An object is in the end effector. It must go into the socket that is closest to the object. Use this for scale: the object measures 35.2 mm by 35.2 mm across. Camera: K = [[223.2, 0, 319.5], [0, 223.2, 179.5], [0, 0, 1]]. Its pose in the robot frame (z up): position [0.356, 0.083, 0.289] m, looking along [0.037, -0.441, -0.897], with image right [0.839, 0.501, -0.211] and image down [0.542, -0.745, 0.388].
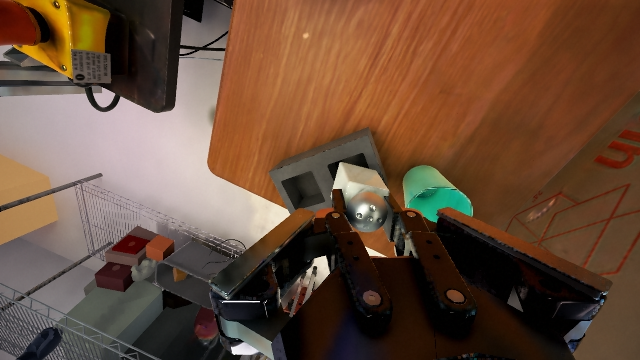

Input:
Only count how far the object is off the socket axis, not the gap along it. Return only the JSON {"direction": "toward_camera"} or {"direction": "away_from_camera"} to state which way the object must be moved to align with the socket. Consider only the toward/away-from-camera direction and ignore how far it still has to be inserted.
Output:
{"direction": "toward_camera"}

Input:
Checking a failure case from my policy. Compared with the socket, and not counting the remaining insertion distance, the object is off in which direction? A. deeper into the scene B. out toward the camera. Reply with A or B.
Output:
A

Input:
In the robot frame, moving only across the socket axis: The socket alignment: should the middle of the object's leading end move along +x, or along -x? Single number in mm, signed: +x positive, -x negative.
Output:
-4.9

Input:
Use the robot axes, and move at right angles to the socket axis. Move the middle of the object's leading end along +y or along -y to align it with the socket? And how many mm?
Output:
+y, 3.2 mm

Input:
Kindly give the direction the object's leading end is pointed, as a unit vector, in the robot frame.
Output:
[-0.08, -0.24, -0.97]

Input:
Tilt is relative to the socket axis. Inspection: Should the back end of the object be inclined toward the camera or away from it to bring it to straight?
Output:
The back end should be inclined 11° away from the camera.

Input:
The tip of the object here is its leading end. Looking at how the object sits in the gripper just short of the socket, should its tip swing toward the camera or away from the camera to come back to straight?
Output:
Its tip should swing 11° toward the camera.

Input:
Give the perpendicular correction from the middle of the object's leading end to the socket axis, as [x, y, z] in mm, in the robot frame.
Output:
[-4.9, 3.2, 0.0]

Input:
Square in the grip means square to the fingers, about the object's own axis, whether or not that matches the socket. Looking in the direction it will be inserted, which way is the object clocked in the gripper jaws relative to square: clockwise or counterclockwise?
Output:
Clockwise

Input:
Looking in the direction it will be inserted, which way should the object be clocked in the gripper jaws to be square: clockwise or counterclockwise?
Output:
Counterclockwise

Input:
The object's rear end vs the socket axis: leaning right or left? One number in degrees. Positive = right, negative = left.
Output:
+9

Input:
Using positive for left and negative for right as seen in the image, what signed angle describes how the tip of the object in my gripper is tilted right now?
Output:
9°

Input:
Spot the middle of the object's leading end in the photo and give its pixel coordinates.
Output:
(353, 184)

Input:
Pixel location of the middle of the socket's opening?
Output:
(351, 176)

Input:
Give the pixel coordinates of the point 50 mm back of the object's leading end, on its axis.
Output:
(361, 202)

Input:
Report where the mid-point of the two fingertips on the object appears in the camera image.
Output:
(359, 200)

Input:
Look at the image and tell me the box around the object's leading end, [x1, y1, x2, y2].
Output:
[330, 161, 377, 205]

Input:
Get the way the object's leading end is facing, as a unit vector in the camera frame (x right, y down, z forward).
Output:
[0.02, -0.24, 0.97]

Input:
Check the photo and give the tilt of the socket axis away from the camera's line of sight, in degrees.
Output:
22°

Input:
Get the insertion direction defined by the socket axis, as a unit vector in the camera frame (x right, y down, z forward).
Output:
[0.21, -0.39, 0.90]

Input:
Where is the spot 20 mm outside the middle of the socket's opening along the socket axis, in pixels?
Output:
(349, 184)

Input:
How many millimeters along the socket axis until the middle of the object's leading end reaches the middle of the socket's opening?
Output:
6.4 mm

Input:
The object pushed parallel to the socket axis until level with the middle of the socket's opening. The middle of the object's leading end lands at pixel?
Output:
(353, 181)
